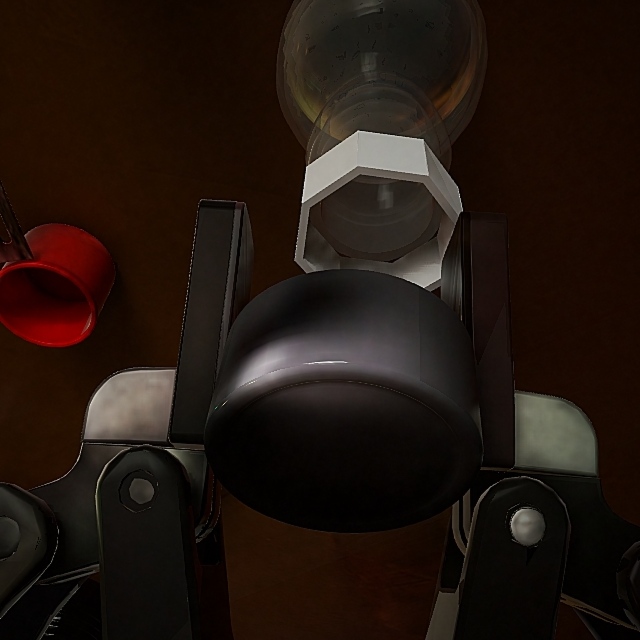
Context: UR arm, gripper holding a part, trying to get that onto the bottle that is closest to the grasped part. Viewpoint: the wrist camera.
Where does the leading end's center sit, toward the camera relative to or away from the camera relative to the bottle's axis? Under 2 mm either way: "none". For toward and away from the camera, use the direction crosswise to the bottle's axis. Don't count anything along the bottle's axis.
none
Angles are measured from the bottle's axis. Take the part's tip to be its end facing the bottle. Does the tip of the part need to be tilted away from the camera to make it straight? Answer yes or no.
yes
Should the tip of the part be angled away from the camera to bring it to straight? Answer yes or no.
yes
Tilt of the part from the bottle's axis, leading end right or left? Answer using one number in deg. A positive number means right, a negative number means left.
+2
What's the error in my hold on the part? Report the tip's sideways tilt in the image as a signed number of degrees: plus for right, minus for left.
2°
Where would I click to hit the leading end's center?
(347, 360)
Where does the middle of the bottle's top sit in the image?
(377, 243)
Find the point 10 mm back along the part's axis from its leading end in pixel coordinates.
(344, 416)
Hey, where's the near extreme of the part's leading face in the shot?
(345, 264)
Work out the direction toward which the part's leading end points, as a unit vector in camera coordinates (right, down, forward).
[0.08, -0.70, 0.71]
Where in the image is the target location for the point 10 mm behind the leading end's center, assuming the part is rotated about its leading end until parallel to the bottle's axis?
(346, 411)
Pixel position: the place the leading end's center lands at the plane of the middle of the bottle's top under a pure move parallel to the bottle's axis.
(350, 242)
